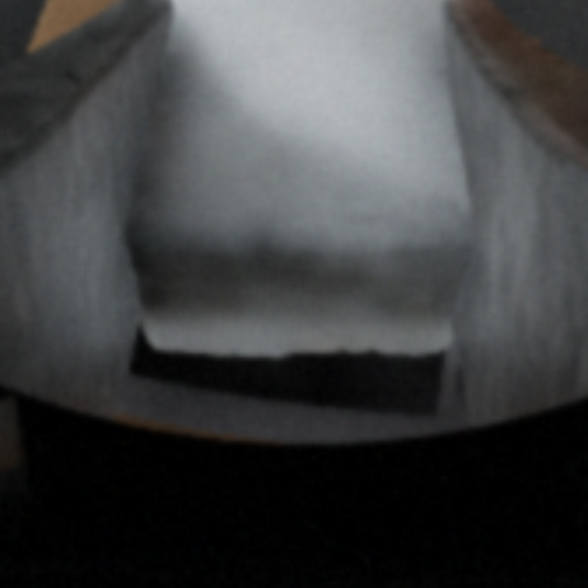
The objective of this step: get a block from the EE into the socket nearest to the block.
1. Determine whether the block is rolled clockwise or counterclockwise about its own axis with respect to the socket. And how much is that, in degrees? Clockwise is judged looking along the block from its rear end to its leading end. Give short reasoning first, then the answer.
Across its leading end, its midline runs from [153, 223] to [447, 225]
Matched to the socket, that would run from [156, 207] to [447, 242]
So it's rolled about 8° counterclockwise
Answer: Counterclockwise, 8°
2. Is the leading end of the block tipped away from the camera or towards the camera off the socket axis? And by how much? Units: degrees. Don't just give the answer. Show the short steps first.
If it were straight, the block would be seen about 24° from end-on
It's seen about 29° from end-on
Its rear end leans 29 - 24 = 5° away from the camera, so its leading end points towards the camera
Answer: Towards, 5°
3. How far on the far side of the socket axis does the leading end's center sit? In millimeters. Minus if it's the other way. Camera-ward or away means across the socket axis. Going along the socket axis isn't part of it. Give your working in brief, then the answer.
Leading end at [300, 227], socket at [301, 241]
Gap along the axis ≈ 2.0 mm
Pushed straight in, it lands at [299, 234]
Its miss has a component of 7.1 px away from the camera
Scale that way ≈ 7.62 px/mm
Offset = 7.1 / 7.62 = 0.9 mm
Answer: 0.9
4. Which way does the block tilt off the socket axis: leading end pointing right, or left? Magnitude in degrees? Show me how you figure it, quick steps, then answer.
Leading end at [300, 227]
20 mm back along its center line: [301, 130]
If it were straight, that would be at [303, 147]
The difference has a component of 3.2 px left
At about 10.05 px/mm, that's 3.2 / 10.05 = 0.3 mm
Its rear end leans asin(0.3 / 20) = 1° that way, so its leading end points right
Answer: Right, 1°
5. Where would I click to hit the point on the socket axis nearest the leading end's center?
[302, 234]
